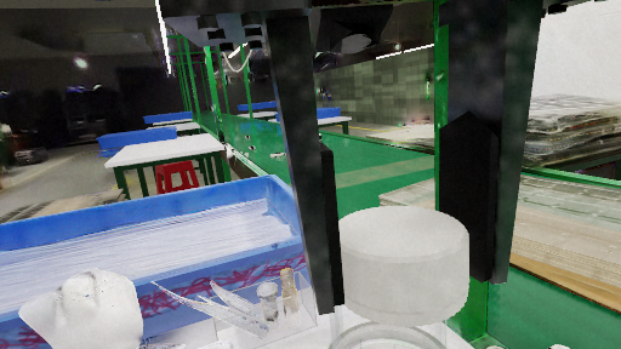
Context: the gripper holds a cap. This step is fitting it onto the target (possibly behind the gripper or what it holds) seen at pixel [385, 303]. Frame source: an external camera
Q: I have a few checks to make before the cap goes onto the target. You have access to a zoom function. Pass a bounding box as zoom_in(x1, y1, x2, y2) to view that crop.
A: zoom_in(250, 99, 500, 349)
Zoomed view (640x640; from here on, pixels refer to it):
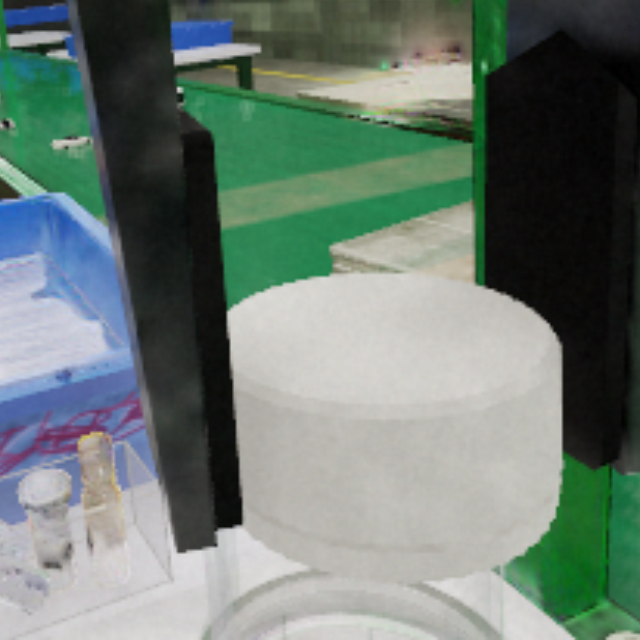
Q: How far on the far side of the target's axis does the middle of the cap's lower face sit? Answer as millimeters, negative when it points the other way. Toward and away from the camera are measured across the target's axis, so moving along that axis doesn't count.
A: 6.4
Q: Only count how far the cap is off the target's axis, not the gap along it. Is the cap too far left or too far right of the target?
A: right
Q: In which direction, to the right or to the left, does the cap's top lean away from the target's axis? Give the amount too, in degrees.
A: 0 deg
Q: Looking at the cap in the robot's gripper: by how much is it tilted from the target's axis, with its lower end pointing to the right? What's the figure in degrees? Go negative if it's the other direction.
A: 0
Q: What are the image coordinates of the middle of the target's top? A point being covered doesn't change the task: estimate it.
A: (348, 524)
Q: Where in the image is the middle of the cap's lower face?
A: (379, 472)
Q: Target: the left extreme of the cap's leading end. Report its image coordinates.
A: (218, 468)
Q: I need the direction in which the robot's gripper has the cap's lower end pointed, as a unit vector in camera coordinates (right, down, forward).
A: [0.10, 0.97, 0.23]
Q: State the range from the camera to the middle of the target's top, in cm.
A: 10.4 cm
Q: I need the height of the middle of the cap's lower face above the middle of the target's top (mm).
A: 2.6
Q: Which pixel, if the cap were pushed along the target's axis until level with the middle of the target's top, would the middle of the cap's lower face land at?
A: (380, 491)
